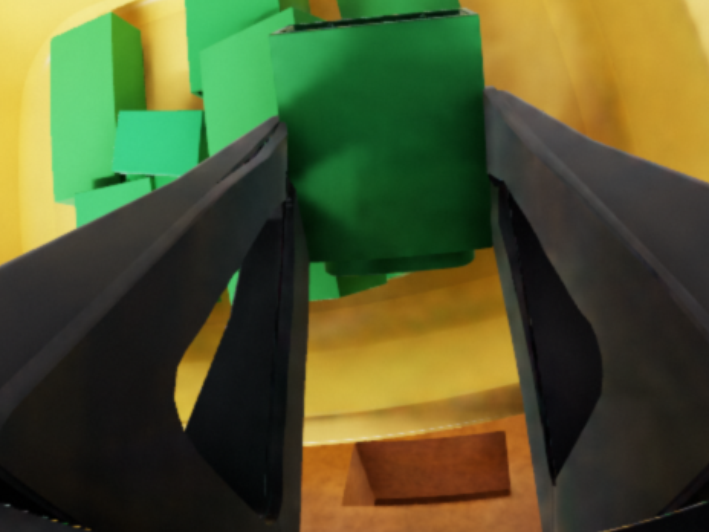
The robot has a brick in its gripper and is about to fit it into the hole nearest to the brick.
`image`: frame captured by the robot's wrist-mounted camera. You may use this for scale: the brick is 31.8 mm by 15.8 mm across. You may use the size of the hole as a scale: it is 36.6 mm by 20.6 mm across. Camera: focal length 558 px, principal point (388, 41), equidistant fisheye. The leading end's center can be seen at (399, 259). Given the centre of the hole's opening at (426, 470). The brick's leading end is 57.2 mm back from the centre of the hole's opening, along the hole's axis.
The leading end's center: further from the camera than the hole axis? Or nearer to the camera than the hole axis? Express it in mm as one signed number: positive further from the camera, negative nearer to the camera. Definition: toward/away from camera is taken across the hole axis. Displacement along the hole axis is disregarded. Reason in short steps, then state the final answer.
Leading end at (399, 259), hole at (426, 470)
Gap along the axis ≈ 57.2 mm
Pushed straight in, it lands at (443, 457)
Its miss has a component of 8.1 px further from the camera
Scale that way ≈ 3.11 px/mm
Offset = 8.1 / 3.11 = 2.6 mm
Final answer: 2.6
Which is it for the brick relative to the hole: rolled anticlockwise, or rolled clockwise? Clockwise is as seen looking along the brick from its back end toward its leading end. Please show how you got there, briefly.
Across its leading end, its midline runs from (325, 263) to (473, 251)
Matched to the hole, that would run from (326, 261) to (474, 254)
So it's rolled about 5° anticlockwise
Final answer: anticlockwise
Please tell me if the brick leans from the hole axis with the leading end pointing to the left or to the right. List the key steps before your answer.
Leading end at (399, 259)
30 mm back along its center line: (382, 98)
If it were straight, that would be at (366, 101)
The difference has a component of 16.2 px to the right
At about 6.09 px/mm, that's 16.2 / 6.09 = 2.7 mm
Its back end leans asin(2.7 / 30) = 5° that way, so its leading end points to the left
Final answer: left
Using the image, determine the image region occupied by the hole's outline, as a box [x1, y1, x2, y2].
[340, 430, 511, 506]
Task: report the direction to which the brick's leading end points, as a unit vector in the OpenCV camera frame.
[0.10, 0.99, 0.12]
